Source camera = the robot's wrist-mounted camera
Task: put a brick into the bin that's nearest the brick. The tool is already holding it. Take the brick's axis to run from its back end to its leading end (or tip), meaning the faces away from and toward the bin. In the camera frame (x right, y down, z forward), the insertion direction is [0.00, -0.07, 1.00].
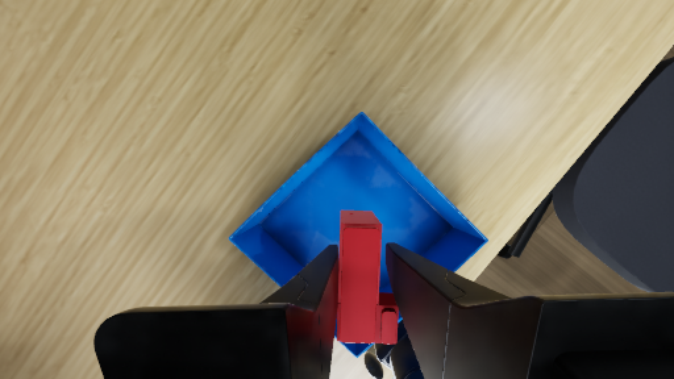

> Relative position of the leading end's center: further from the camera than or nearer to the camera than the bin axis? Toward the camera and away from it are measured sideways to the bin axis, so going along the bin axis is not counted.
further

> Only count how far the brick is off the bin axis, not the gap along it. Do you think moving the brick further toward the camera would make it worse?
No

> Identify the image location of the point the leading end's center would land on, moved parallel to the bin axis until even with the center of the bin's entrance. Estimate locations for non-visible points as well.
(352, 244)

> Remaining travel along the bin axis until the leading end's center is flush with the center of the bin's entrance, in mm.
Unclear at this size: roughly 10 to 26 mm. A closer look would help.

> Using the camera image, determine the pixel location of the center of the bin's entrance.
(358, 239)

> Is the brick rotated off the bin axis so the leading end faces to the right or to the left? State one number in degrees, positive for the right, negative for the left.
1

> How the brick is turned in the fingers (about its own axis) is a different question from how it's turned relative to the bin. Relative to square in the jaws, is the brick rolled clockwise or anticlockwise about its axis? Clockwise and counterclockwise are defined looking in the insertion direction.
clockwise

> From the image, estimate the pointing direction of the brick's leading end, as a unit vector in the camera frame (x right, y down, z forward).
[0.01, -0.09, 1.00]

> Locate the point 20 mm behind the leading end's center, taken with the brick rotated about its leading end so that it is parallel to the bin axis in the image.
(357, 273)

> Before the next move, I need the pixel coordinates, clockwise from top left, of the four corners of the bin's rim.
(357, 109), (485, 239), (359, 359), (231, 238)

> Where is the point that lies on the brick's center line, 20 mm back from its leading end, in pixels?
(357, 274)

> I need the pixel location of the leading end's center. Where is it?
(354, 256)

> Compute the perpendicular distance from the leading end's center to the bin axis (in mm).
5.0
